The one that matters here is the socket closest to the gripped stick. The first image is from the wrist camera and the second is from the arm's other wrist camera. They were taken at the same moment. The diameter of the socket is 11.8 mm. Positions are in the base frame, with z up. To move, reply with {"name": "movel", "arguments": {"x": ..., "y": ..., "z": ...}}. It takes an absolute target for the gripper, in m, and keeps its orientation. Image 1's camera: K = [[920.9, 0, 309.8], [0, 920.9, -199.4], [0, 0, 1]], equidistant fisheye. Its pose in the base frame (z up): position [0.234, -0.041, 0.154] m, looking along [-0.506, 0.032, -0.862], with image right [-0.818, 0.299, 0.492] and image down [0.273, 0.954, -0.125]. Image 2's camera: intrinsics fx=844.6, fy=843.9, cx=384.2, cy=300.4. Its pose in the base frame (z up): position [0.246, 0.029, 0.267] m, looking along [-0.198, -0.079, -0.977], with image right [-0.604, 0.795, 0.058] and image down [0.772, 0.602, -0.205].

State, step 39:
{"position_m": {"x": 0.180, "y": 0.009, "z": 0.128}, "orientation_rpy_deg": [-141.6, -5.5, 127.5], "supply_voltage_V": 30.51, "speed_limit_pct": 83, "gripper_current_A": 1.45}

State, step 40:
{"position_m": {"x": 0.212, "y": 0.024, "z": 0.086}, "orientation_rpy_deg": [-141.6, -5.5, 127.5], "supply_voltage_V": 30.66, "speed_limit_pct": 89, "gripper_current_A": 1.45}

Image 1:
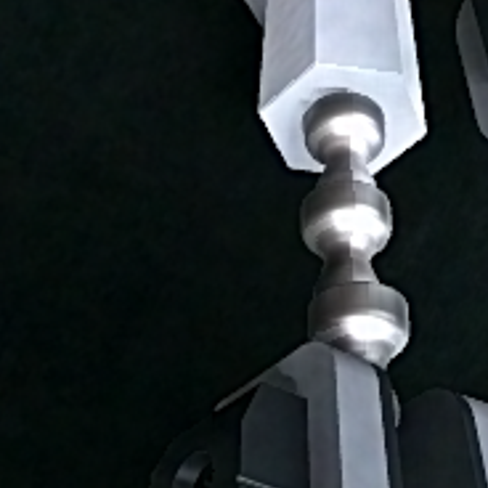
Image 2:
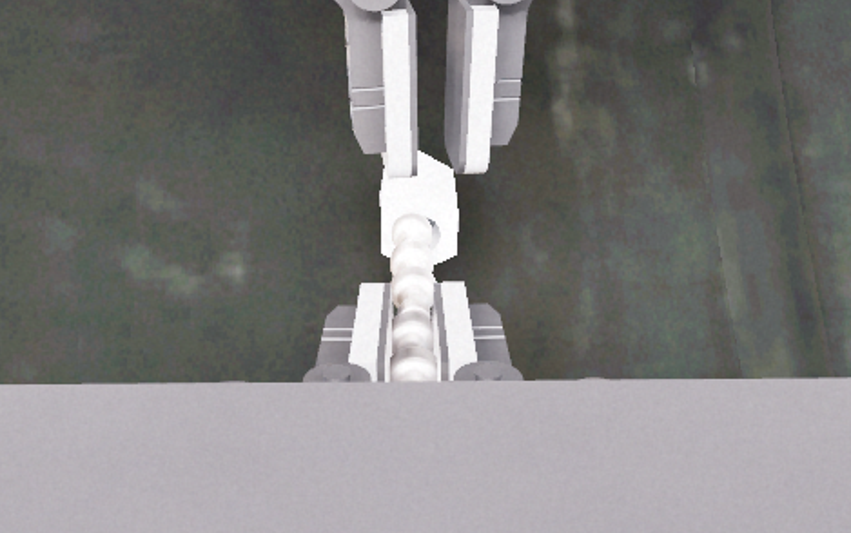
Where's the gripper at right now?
{"x": 0.212, "y": 0.024, "z": 0.086}
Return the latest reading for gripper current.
1.45 A
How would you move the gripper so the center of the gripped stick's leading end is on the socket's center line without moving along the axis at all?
{"name": "movel", "arguments": {"x": 0.212, "y": 0.027, "z": 0.084}}
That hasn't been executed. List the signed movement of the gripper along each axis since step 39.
{"x": 0.032, "y": 0.015, "z": -0.042}
